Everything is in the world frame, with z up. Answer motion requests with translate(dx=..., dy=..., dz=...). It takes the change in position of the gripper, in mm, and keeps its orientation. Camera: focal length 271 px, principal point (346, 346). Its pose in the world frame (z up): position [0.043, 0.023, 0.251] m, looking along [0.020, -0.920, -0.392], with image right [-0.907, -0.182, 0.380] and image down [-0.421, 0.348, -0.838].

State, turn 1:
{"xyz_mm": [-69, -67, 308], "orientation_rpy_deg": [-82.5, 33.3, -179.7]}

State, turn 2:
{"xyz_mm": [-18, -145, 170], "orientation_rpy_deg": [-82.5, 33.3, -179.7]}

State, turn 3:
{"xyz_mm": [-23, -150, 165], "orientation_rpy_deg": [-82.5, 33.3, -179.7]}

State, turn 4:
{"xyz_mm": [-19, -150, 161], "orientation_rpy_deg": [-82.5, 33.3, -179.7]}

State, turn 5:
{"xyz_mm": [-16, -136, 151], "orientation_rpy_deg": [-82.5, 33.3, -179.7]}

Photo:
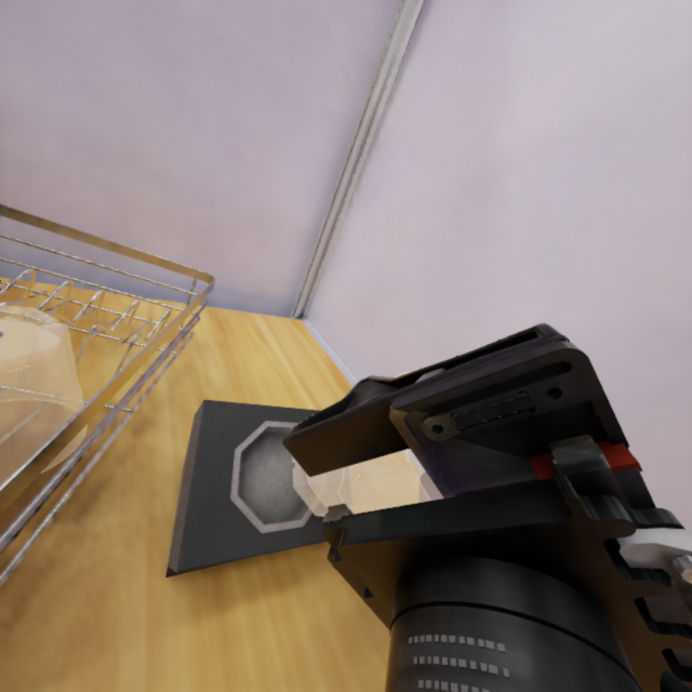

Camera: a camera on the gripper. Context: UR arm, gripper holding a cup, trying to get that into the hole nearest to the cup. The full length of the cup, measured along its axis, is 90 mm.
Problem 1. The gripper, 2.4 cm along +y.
translate(dx=0, dy=24, dz=0)
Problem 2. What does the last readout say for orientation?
[-82.5, 33.3, -179.7]
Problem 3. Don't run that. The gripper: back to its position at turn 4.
translate(dx=-3, dy=-14, dz=10)
